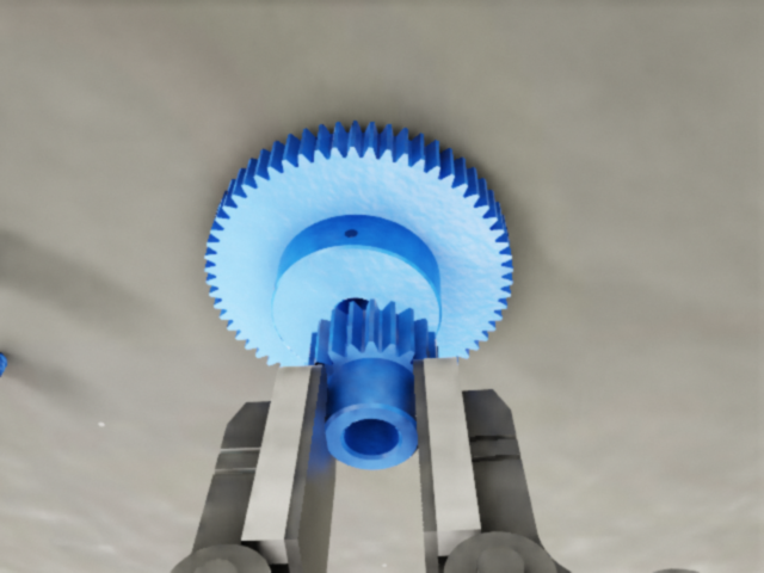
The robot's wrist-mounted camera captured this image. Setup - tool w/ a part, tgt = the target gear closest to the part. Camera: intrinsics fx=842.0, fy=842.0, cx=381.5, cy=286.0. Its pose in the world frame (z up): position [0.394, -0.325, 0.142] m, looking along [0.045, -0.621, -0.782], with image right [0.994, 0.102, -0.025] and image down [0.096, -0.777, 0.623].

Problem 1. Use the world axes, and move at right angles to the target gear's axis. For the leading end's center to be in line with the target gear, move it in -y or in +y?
-y
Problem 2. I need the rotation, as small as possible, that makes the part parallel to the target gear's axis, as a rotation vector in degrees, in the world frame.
[0, -1, 0]
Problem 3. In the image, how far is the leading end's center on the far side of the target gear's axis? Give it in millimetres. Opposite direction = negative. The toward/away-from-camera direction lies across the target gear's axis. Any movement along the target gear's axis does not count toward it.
-8
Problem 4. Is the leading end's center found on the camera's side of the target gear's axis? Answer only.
Yes
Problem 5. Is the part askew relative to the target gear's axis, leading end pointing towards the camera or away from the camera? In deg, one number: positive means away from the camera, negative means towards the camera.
0
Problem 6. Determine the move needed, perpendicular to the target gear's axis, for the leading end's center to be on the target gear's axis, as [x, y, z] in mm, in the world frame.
[-3.2, -7.8, 0.0]
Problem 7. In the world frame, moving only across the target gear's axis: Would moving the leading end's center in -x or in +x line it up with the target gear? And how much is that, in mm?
-x, 3 mm
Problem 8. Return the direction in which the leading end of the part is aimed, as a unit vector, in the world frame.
[-0.01, 0.01, -1.00]
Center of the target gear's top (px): (356, 316)
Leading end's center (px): (373, 348)
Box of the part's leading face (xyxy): [309, 299, 438, 393]
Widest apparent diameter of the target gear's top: 171 px
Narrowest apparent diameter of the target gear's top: 130 px
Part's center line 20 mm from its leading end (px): (371, 438)
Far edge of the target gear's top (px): (352, 377)
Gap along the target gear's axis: 17 mm
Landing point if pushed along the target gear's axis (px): (376, 286)
